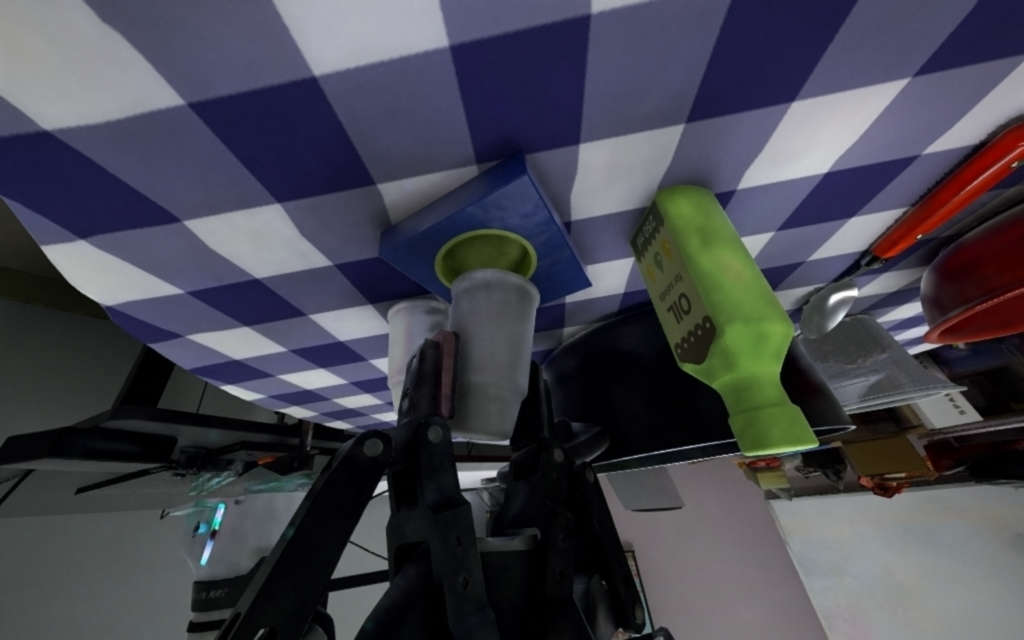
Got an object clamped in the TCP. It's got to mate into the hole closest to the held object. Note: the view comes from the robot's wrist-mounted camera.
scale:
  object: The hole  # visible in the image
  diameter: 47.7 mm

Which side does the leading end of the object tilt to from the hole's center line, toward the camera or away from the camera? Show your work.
If it were straight, the object would be seen about 55° from end-on
It's seen about 58° from end-on
Its back end leans 58 - 55 = 3° away from the camera, so its leading end points toward the camera
Answer: Toward
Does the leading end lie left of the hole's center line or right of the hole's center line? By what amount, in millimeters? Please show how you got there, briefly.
Leading end at [495, 295], hole at [486, 267]
Gap along the axis ≈ 14.2 mm
Pushed straight in, it lands at [493, 273]
Its miss has a component of 5.7 px right
Scale that way ≈ 1.88 px/mm
Offset = 5.7 / 1.88 = 3.0 mm
Answer: Right, 3.0 mm
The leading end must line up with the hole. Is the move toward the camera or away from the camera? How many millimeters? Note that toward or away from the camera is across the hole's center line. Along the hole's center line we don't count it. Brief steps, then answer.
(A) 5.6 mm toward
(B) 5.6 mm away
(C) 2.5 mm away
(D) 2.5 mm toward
Leading end at [495, 295], hole at [486, 267]
Gap along the axis ≈ 14.2 mm
Pushed straight in, it lands at [493, 273]
Its miss has a component of 6.7 px away from the camera
Scale that way ≈ 1.2 px/mm
Offset = 6.7 / 1.2 = 5.6 mm
Answer: A
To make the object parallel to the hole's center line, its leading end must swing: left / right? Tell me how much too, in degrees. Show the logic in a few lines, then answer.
Leading end at [495, 295]
50 mm back along its center line: [483, 390]
If it were straight, that would be at [506, 388]
The difference has a component of 23.4 px left
At about 2.27 px/mm, that's 23.4 / 2.27 = 10.3 mm
Its back end leans asin(10.3 / 50) = 12° that way, so its leading end points right
Answer: Left, 12°
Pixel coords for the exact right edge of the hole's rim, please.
[531, 262]
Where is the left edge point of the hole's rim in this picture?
[441, 272]
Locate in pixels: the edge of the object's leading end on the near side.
[492, 268]
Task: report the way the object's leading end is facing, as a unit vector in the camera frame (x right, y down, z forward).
[0.09, -0.88, 0.46]
